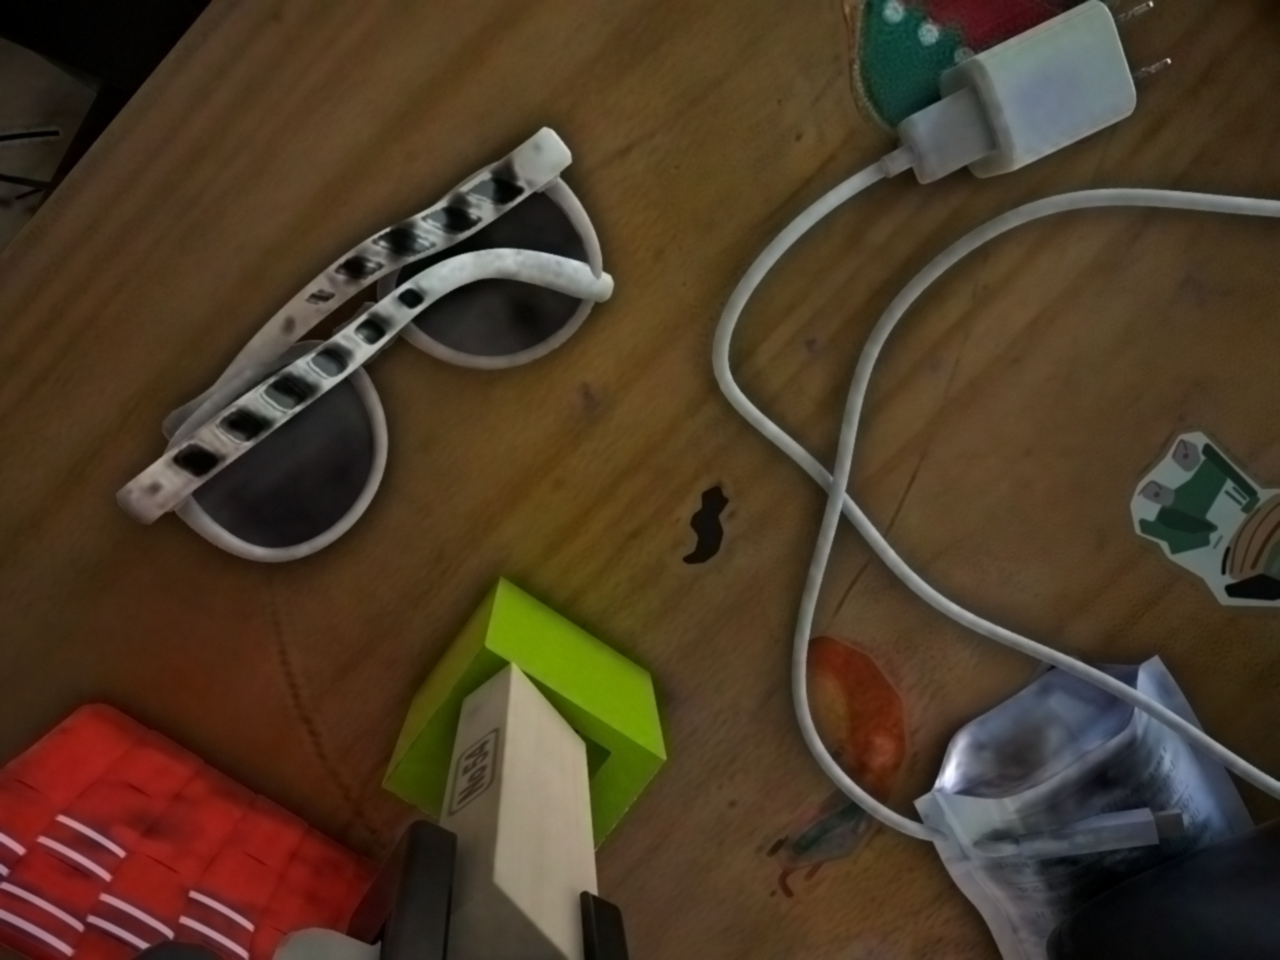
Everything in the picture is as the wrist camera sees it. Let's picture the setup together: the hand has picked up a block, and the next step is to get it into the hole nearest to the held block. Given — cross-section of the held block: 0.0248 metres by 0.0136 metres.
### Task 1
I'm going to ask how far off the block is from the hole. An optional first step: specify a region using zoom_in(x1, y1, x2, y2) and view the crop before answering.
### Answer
zoom_in(210, 490, 680, 960)
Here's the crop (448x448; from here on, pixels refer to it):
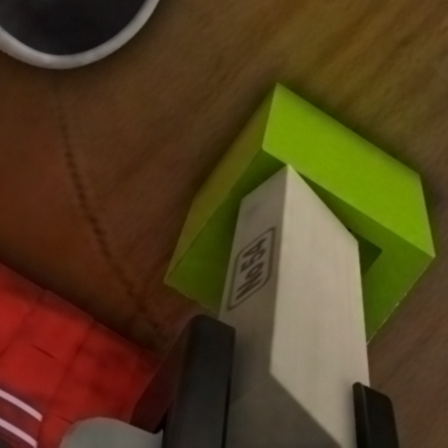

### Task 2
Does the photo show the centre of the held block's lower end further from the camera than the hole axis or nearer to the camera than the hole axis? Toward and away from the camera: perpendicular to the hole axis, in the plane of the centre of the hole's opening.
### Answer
nearer

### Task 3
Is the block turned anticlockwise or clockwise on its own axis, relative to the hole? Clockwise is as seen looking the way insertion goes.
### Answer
clockwise

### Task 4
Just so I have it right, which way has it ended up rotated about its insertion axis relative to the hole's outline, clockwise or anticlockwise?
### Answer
Clockwise

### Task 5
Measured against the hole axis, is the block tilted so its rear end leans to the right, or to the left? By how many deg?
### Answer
right, 1°

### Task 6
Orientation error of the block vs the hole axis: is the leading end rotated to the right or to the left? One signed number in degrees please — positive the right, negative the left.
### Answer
-1

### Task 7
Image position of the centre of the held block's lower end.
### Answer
[300, 220]

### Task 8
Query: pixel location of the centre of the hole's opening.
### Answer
[316, 246]

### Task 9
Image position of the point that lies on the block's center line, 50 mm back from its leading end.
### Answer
[293, 355]

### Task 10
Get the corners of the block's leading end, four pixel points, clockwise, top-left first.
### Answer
[240, 199], [288, 162], [358, 241], [311, 277]

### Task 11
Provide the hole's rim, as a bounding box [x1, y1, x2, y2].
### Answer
[248, 189, 383, 300]

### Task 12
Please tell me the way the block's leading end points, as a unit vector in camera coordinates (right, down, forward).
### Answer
[-0.09, -0.21, 0.97]

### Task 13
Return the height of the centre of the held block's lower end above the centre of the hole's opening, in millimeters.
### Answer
0.5 mm

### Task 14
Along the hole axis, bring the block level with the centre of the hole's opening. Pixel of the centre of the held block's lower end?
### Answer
[300, 219]

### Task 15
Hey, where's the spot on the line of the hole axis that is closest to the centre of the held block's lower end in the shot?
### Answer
[316, 247]
